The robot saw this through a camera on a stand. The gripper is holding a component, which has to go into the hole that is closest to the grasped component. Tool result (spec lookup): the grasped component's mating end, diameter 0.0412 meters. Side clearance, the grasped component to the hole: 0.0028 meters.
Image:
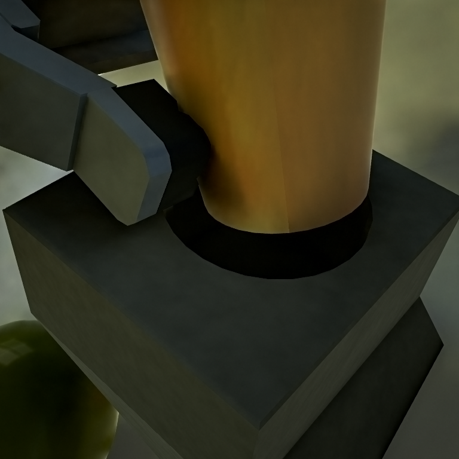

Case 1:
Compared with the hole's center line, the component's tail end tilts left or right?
Left
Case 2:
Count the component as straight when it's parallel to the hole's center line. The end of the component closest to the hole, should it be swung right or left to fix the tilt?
It should be swung left.
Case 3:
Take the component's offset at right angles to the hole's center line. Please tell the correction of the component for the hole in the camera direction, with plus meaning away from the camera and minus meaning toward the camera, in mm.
+2.6 mm
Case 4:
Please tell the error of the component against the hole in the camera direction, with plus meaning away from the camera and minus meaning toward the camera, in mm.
-2.6 mm
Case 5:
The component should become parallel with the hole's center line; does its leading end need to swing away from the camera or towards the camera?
Away
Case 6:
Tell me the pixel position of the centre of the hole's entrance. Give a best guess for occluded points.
[267, 197]
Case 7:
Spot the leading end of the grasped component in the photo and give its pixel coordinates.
[284, 189]
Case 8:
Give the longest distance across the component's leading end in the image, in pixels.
166
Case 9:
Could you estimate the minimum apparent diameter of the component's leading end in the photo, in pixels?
79
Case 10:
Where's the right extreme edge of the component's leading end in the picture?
[369, 185]
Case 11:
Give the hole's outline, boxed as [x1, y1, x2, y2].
[161, 134, 372, 279]
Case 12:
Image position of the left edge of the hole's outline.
[164, 179]
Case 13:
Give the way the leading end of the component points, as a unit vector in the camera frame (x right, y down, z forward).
[0.14, 0.84, 0.52]
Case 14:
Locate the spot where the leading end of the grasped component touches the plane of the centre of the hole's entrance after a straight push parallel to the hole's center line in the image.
[280, 207]
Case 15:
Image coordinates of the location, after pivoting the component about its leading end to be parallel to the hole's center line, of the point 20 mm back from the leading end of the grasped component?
[300, 109]
